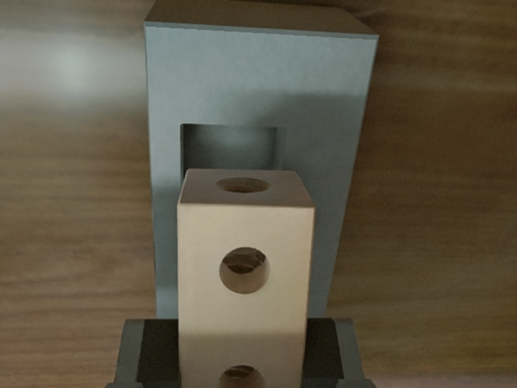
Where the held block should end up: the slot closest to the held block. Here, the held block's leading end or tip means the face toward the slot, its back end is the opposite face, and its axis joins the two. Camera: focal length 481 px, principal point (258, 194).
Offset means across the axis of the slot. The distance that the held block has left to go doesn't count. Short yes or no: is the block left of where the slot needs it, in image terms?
No
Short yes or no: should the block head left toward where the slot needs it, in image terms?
Yes
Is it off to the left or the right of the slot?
right
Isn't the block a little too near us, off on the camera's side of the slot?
No
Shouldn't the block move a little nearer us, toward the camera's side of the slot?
Yes
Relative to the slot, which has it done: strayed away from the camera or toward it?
away
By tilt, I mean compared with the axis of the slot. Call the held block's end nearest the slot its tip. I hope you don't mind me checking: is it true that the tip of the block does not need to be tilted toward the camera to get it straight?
No
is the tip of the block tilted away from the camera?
yes
